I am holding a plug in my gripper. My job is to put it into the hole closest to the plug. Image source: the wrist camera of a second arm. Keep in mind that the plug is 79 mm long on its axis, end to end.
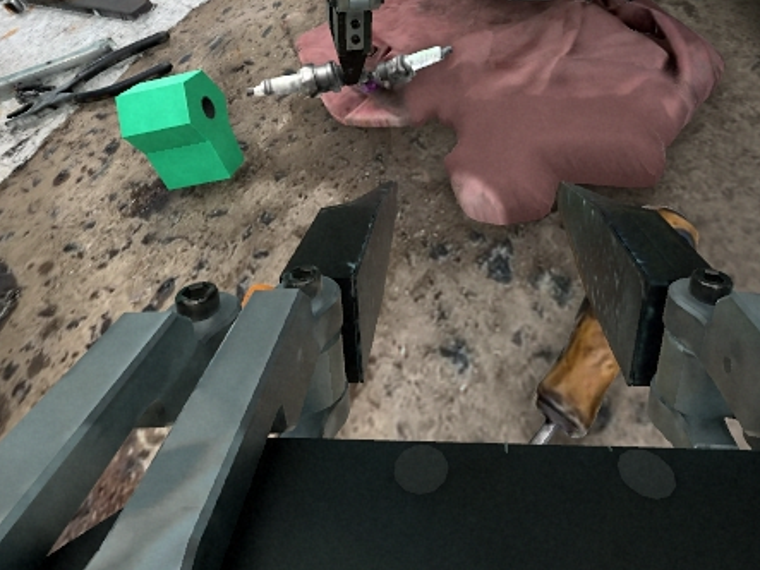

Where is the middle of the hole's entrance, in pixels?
x=208, y=107
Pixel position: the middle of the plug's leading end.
x=247, y=92
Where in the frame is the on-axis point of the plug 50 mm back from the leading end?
x=322, y=77
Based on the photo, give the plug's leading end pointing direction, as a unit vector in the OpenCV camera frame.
[-0.97, 0.22, -0.06]
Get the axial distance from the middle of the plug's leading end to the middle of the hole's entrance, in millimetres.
33.4 mm
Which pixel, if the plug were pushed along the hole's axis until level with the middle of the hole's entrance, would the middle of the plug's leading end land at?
x=201, y=102
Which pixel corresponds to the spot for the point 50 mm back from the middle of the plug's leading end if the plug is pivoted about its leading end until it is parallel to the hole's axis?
x=319, y=77
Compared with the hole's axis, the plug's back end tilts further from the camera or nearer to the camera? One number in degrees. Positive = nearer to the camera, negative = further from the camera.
-11
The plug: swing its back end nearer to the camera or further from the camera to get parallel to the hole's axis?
nearer
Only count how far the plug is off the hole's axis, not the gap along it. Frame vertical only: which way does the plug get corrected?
Toward the bottom
